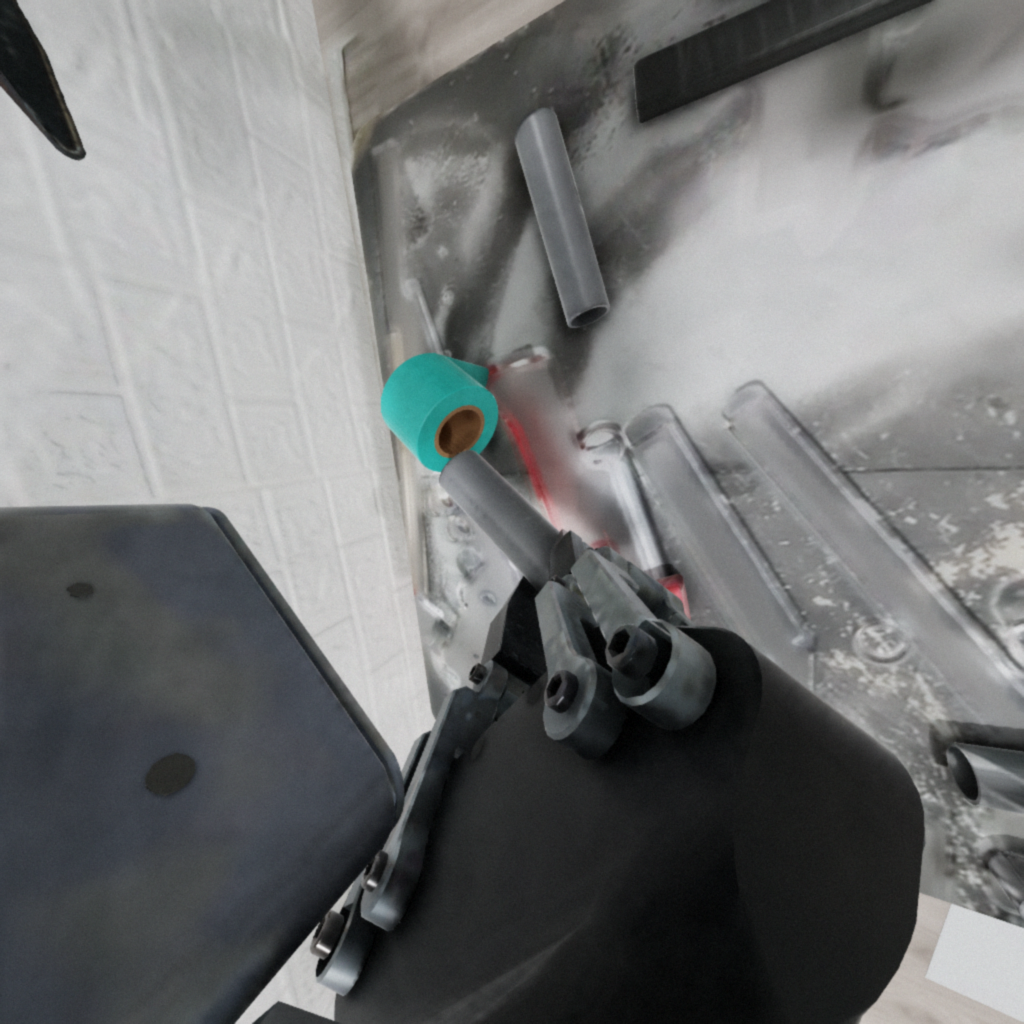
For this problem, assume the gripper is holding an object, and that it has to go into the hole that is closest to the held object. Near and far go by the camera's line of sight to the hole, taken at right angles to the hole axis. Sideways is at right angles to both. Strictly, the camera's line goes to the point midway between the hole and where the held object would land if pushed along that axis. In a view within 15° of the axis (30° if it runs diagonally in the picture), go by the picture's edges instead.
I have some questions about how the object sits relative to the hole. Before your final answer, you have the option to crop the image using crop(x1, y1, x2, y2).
crop(360, 380, 560, 580)
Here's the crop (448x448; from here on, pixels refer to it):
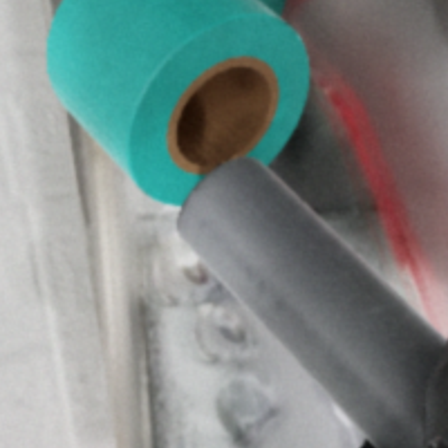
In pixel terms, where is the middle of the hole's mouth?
[225, 117]
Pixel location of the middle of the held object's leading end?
[223, 202]
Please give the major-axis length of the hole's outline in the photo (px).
114
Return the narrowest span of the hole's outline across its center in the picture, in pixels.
75
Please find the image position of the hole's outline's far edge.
[249, 144]
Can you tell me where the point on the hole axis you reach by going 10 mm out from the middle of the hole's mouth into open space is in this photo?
[251, 143]
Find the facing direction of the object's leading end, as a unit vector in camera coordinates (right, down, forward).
[-0.66, -0.66, 0.37]
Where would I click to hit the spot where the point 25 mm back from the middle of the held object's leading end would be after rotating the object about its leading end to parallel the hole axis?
[294, 274]
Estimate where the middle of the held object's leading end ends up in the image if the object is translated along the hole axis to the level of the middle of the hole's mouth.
[189, 168]
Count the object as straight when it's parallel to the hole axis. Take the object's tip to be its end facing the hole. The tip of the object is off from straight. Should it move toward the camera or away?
away
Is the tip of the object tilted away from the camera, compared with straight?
No
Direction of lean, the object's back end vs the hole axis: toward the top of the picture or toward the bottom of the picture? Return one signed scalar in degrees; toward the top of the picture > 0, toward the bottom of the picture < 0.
0
